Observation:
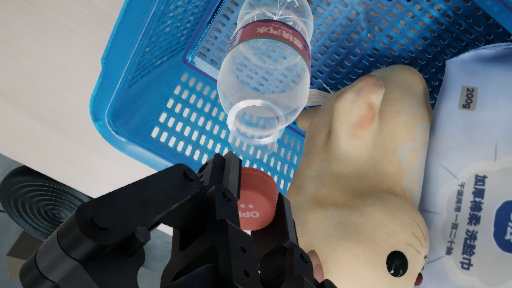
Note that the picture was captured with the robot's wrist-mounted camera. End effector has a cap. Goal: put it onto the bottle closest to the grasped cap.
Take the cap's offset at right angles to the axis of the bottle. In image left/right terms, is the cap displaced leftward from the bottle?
No
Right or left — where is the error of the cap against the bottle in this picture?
Right
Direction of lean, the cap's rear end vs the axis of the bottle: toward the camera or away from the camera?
Toward
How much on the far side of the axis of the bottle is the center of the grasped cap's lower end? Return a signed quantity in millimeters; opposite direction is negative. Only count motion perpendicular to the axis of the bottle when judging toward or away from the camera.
11.5
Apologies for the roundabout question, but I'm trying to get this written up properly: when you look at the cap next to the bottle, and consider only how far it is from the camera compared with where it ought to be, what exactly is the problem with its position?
It's too far from the camera
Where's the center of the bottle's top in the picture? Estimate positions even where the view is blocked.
(255, 123)
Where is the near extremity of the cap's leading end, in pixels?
(253, 167)
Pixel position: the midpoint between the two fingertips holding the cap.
(246, 193)
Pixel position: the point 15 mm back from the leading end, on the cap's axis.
(244, 211)
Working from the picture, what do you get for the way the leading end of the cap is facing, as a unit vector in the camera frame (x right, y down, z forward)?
[0.14, -0.58, 0.80]
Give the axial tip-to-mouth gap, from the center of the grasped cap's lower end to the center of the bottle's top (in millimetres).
37.8 mm
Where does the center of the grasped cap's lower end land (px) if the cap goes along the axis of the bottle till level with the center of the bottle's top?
(258, 140)
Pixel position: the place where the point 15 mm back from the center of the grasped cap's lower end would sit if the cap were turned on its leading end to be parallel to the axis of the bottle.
(245, 213)
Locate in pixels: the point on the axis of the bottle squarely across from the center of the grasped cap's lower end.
(246, 172)
